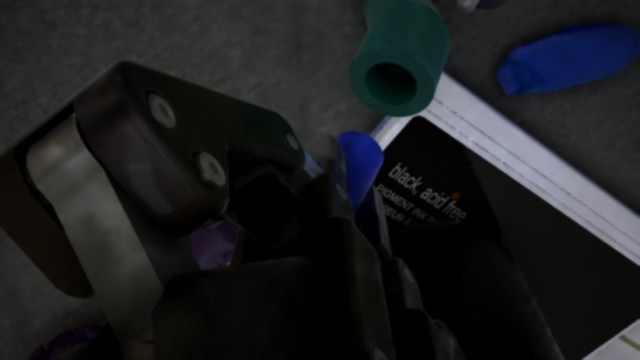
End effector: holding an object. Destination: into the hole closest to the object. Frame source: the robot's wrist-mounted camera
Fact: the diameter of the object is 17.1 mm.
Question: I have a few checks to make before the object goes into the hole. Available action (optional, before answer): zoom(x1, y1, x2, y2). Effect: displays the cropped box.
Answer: zoom(300, 40, 470, 210)
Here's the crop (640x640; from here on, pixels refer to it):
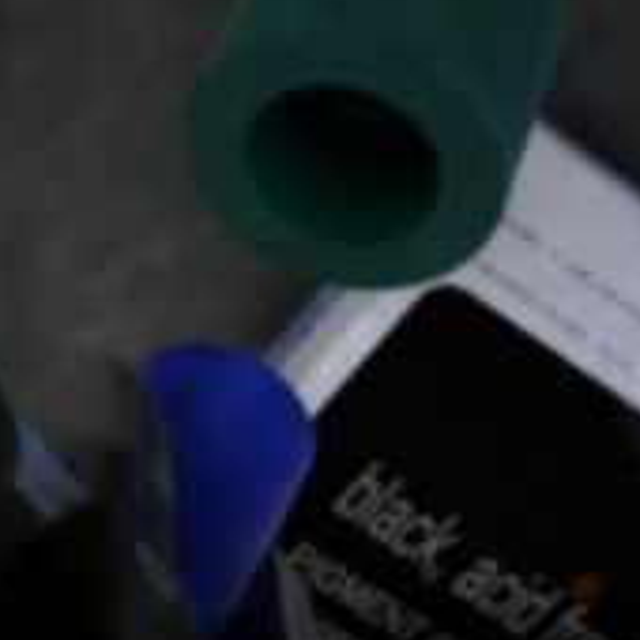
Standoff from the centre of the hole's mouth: 25 mm
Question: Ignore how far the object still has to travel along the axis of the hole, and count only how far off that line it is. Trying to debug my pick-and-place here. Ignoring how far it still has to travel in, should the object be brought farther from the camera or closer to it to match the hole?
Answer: Closer
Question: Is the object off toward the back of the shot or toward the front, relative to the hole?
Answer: Toward the back
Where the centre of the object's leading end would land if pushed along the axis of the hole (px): (302, 228)
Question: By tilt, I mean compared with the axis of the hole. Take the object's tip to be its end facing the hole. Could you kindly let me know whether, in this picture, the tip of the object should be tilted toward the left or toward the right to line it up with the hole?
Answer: The tip should be tilted toward the left.
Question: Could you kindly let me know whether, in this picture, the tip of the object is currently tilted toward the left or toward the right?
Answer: The tip is tilted toward the right.
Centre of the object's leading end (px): (221, 419)
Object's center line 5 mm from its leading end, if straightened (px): (203, 461)
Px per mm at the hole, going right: 11.2
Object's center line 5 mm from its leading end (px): (200, 456)
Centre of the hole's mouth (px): (341, 167)
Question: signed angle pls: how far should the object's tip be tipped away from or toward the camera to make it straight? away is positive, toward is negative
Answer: -4°
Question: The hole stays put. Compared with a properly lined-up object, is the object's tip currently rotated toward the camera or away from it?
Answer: The tip is rotated 4° away from the camera.
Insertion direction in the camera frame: [0.34, -0.73, 0.59]
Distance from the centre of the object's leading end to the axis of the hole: 9 mm
